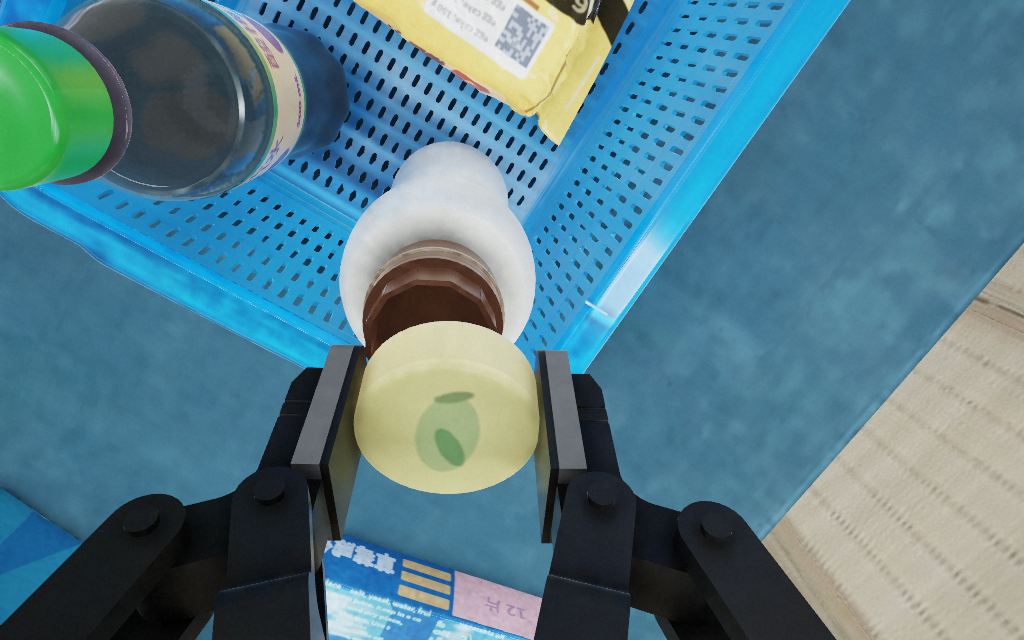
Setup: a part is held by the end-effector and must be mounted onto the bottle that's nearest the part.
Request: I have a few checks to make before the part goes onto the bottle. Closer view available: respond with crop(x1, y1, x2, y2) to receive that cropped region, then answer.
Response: crop(310, 240, 590, 520)
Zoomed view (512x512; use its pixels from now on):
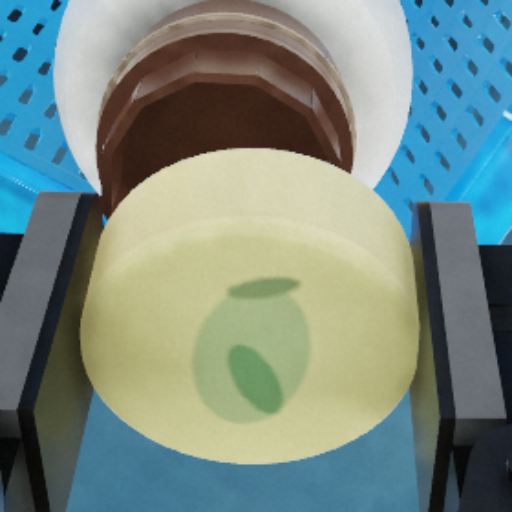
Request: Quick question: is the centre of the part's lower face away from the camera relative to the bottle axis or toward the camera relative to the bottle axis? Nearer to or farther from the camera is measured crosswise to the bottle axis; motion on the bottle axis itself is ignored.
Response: away
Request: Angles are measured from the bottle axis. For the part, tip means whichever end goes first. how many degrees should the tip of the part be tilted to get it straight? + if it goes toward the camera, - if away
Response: -16°
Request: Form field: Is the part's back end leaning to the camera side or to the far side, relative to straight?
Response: The back end leans 16° to the far side.
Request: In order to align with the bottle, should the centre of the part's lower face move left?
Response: yes
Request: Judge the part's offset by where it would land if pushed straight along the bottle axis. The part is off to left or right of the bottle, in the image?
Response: Right
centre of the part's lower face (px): [256, 270]
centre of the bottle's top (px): [220, 187]
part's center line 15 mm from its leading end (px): [251, 356]
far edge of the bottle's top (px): [211, 296]
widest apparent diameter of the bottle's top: 244 px
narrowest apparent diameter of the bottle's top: 222 px
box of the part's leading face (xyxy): [97, 143, 412, 379]
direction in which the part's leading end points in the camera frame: [-0.04, -0.58, 0.81]
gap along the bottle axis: 18.9 mm
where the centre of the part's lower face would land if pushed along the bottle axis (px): [259, 211]
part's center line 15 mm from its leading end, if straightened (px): [253, 328]
